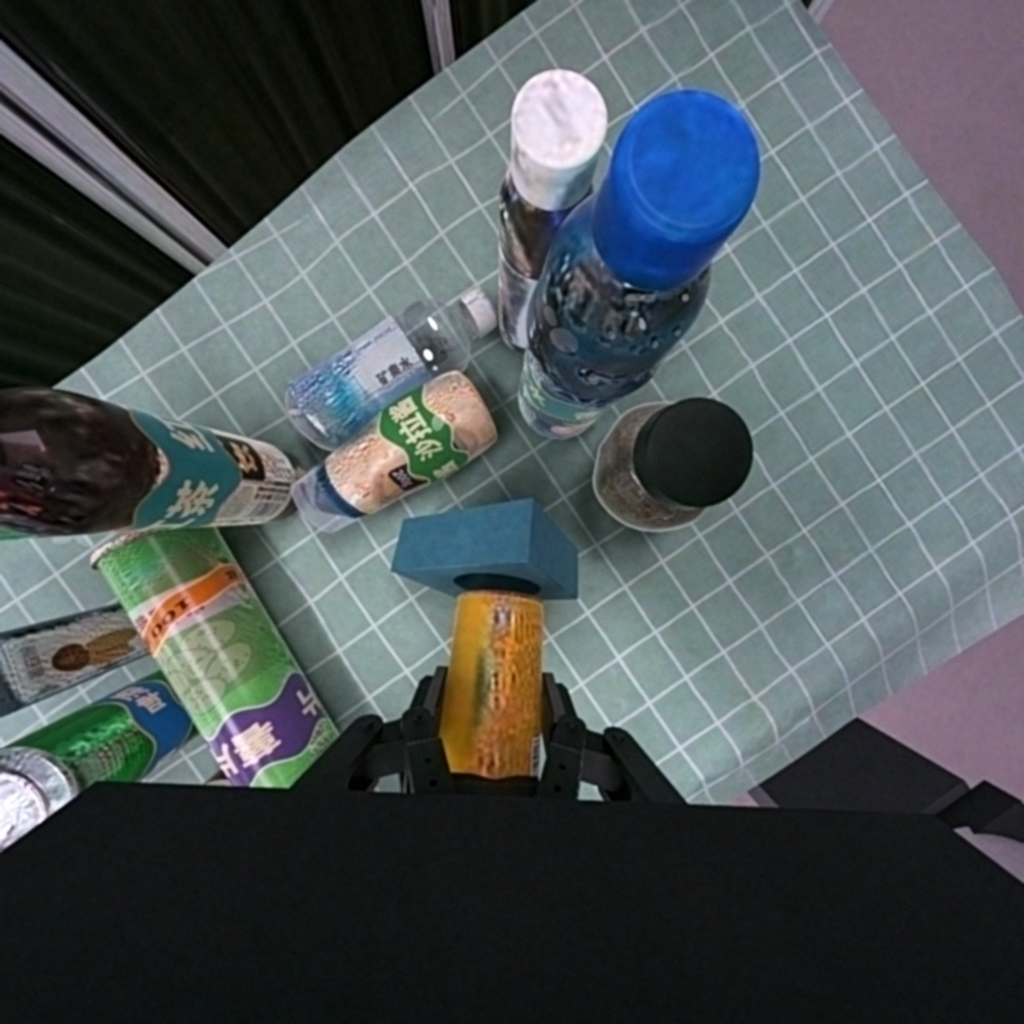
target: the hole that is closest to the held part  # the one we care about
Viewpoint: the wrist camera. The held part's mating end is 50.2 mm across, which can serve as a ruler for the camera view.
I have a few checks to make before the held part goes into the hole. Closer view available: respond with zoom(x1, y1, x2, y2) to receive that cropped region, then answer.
zoom(350, 500, 620, 770)
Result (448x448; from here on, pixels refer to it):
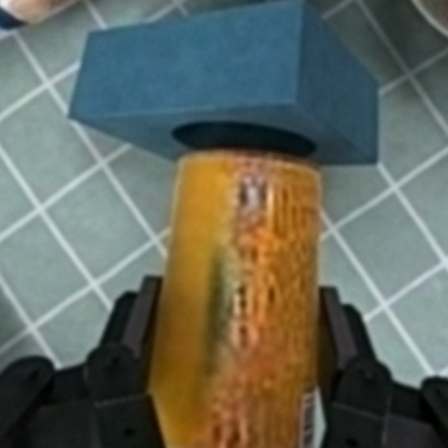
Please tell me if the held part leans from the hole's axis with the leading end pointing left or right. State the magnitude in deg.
Left, 1 degree
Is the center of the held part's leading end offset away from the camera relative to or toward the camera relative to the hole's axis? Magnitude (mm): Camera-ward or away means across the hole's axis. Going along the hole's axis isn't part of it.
Can't tell exactly from this view: somewhere between 6.0 mm toward and 4.0 mm away. A closer look or another angle would help.
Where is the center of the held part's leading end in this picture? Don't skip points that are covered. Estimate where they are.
(250, 165)
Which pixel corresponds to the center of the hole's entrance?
(244, 142)
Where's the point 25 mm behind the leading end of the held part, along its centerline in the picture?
(244, 242)
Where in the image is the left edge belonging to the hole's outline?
(171, 135)
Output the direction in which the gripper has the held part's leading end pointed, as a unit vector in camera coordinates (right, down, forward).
[0.07, -0.90, 0.43]
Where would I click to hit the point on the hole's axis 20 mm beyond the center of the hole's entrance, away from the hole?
(237, 200)
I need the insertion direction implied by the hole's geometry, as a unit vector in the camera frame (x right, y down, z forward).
[0.09, -0.89, 0.44]
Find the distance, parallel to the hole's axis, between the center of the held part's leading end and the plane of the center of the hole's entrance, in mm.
7.9 mm
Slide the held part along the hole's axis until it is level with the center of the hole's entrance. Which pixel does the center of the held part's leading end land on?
(253, 143)
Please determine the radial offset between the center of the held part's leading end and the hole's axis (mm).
3.1 mm
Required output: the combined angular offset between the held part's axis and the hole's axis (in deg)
2 degrees
